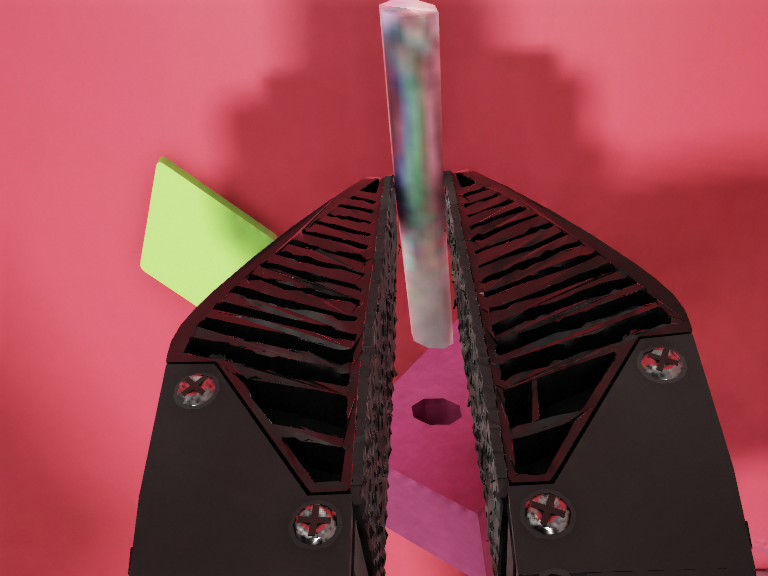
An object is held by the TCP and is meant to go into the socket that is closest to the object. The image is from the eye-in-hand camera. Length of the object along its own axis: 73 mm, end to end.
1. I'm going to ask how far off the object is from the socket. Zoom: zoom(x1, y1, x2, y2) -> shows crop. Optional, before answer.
zoom(280, 150, 600, 470)
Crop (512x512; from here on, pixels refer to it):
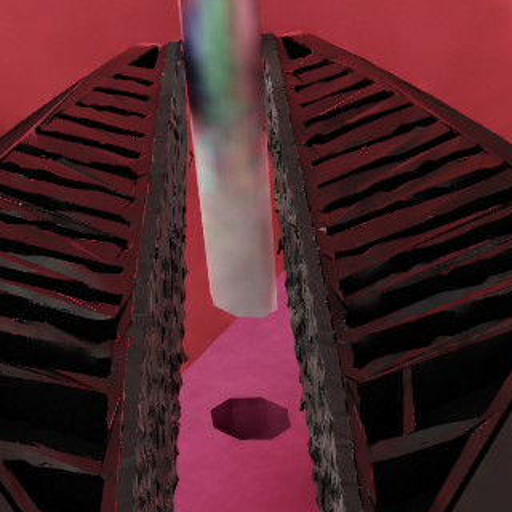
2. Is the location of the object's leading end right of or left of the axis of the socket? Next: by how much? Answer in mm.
1.6 mm right
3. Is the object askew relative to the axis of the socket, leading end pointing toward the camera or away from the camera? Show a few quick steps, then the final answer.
If it were straight, the object would be seen about 49° from end-on
It's seen about 41° from end-on
Its back end leans 49 - 41 = 8° toward the camera, so its leading end points away from the camera
So: away
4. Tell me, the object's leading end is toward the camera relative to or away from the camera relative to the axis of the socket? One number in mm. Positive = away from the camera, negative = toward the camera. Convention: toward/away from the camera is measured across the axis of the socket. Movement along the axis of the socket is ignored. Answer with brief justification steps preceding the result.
Leading end at (243, 301), socket at (250, 418)
Gap along the axis ≈ 27.4 mm
Pushed straight in, it lands at (265, 444)
Its miss has a component of 27.9 px toward the camera
Scale that way ≈ 5.12 px/mm
Offset = 27.9 / 5.12 = 5.4 mm
So: -5.4
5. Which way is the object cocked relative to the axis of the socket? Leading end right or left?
left
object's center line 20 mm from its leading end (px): (235, 190)
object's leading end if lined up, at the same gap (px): (227, 276)
